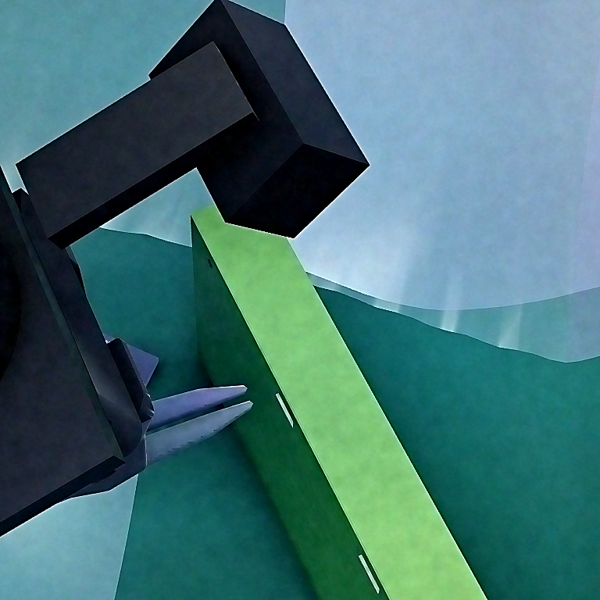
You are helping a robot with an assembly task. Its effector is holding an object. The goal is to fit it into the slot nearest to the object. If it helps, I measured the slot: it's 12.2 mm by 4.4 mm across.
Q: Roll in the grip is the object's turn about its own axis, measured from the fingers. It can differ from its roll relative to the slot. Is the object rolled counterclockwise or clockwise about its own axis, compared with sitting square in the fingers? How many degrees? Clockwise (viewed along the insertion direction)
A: clockwise, 1 degree
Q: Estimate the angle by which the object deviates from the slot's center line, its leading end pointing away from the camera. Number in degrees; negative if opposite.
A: 4
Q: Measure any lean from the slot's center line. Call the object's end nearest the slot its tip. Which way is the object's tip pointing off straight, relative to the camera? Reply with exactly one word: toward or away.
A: away
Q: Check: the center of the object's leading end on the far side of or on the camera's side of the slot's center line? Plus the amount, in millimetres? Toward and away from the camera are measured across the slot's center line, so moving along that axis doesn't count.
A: far side, 0.4 mm
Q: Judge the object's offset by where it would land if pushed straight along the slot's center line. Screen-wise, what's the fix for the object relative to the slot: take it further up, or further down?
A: Take it further down on the screen.
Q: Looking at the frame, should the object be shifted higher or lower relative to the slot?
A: Lower
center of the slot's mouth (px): [284, 407]
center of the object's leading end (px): [250, 395]
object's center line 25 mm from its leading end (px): [173, 423]
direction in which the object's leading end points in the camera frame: [0.90, -0.31, 0.33]
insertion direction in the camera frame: [0.90, -0.35, 0.25]
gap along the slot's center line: 8.0 mm
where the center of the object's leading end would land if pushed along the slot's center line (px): [274, 385]
